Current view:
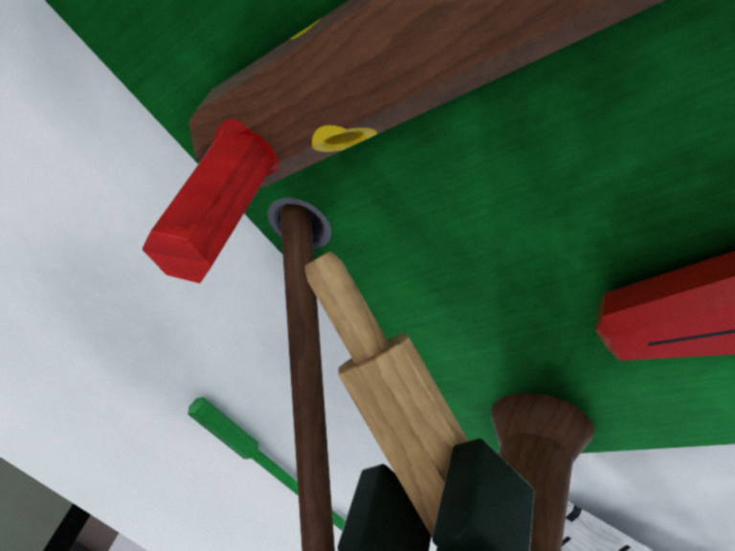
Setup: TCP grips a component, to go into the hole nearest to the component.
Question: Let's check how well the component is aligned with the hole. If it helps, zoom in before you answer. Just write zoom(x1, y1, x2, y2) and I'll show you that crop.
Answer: zoom(40, 110, 450, 520)
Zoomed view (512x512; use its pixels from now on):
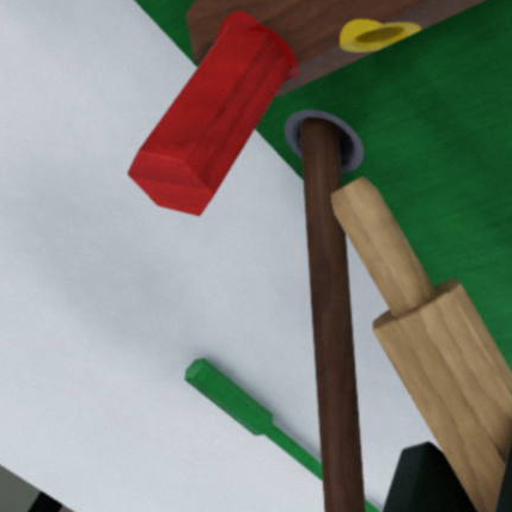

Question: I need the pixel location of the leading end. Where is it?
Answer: [346, 184]

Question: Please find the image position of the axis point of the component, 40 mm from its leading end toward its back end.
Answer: [468, 397]

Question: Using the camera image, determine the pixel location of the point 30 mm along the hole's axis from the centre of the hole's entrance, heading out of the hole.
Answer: [418, 209]

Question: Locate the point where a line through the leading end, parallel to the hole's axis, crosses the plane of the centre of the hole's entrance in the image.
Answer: [316, 41]

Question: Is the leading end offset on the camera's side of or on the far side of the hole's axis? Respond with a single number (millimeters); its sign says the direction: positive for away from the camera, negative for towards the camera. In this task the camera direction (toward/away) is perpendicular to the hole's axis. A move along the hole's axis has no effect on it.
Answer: -4.9

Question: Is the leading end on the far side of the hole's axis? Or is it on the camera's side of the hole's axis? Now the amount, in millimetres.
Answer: Camera's side, 4.9 mm

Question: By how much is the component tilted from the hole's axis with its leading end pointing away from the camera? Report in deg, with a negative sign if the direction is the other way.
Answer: -8

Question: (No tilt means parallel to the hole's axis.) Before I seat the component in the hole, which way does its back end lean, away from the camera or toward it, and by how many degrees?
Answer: Away from the camera, by 8 degrees.

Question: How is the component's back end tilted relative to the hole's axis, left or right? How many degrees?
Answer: Right, 18°

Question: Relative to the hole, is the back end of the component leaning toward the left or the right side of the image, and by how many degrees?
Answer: Toward the right side, 18 degrees
